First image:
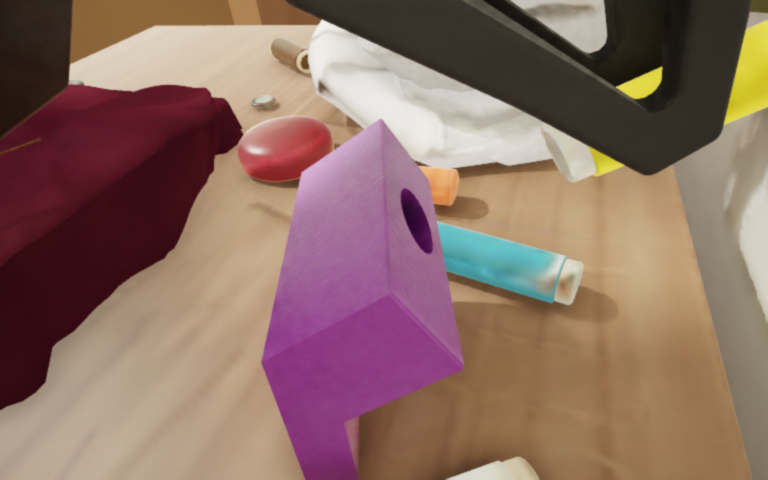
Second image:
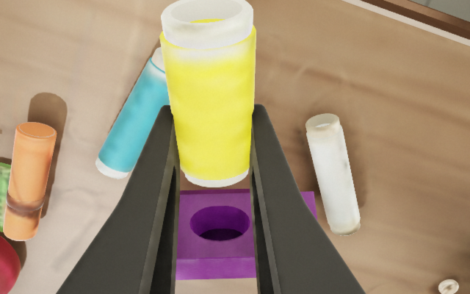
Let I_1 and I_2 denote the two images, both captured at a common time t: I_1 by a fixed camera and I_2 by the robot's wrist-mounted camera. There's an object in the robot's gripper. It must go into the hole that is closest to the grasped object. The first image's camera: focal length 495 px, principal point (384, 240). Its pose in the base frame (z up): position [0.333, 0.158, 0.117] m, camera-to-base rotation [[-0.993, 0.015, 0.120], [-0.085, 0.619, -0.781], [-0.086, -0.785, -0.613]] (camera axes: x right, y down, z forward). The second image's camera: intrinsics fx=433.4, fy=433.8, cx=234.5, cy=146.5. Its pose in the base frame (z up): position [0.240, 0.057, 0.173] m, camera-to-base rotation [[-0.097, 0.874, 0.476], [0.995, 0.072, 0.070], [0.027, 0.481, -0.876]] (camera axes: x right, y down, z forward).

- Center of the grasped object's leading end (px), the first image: (553, 153)
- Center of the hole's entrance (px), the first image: (416, 219)
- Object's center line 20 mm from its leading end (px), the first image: (650, 112)
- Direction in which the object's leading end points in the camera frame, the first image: [-0.89, 0.38, 0.25]
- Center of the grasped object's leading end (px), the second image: (216, 173)
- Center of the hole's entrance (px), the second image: (219, 223)
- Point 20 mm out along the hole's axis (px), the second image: (218, 200)
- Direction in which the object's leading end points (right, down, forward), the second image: [0.01, 0.63, 0.77]
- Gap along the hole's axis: 32.9 mm
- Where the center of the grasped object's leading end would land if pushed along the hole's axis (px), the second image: (220, 214)
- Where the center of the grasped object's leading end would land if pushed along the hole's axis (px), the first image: (423, 228)
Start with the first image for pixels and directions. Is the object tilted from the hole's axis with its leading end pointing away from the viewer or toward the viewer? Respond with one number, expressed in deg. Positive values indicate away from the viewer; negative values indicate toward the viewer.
-5
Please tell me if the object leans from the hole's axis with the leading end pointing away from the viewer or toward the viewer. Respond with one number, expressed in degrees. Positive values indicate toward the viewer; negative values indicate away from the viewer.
5
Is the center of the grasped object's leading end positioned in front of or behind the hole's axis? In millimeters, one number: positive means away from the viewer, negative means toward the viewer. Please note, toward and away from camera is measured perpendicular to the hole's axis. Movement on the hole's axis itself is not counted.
1.6
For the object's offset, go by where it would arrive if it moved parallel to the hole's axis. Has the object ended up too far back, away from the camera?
Yes
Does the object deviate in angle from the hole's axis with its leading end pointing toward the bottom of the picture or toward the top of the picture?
Up
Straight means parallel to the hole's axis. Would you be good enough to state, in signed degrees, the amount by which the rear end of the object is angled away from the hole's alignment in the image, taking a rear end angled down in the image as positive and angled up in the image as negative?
+7°
